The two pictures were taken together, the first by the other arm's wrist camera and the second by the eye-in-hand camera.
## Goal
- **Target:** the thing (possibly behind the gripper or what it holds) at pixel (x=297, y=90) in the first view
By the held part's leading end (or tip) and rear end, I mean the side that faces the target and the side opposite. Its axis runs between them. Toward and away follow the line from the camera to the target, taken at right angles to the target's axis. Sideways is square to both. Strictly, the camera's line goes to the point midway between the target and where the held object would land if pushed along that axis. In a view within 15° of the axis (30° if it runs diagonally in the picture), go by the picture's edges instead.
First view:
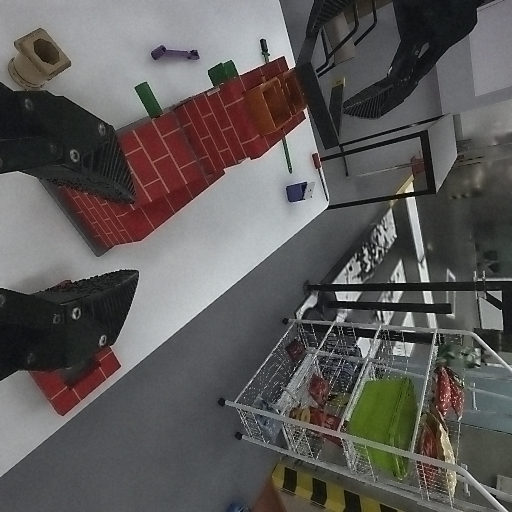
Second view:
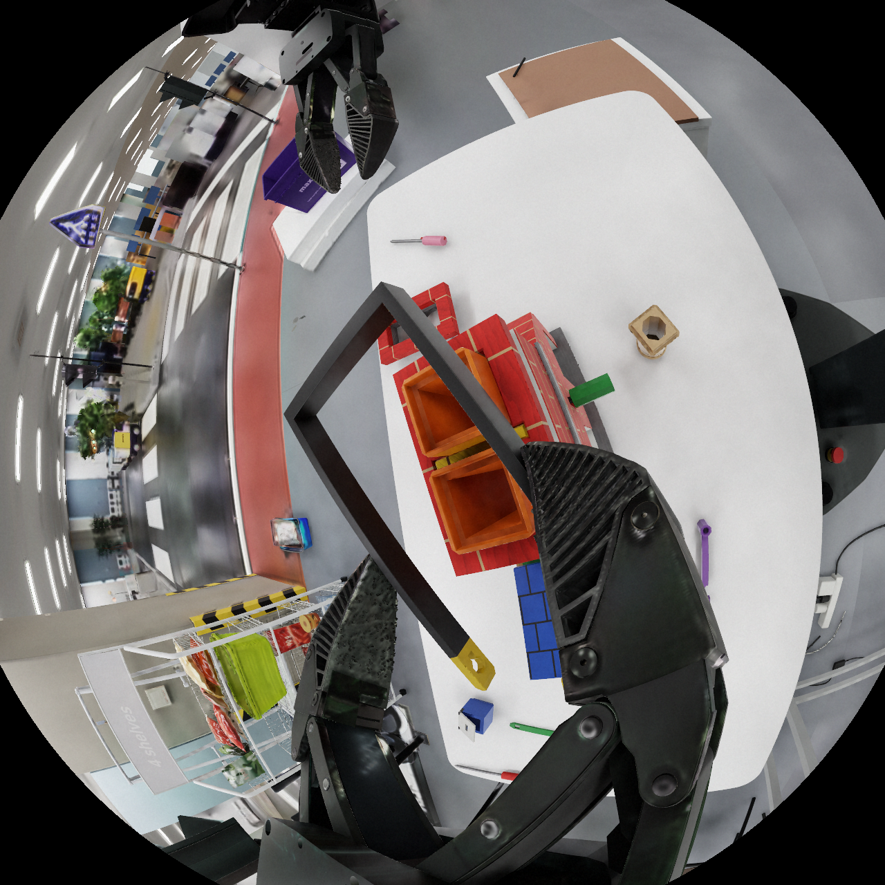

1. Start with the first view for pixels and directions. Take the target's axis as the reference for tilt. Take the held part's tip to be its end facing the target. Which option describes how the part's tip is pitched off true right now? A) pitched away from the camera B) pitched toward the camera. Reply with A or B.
B
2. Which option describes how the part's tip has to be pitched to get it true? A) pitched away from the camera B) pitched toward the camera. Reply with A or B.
A
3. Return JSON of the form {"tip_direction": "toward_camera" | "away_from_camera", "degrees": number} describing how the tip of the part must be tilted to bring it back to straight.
{"tip_direction": "away_from_camera", "degrees": 11}
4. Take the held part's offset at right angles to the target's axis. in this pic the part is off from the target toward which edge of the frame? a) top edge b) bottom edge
a
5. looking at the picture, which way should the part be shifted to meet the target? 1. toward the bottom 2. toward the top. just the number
1
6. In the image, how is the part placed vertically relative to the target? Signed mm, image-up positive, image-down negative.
+2.6 mm
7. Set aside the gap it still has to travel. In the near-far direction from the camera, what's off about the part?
It's too near the camera.
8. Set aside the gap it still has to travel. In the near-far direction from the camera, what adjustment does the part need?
Move it farther from the camera.
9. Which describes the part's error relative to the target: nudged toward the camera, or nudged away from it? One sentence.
It's nudged toward the camera.
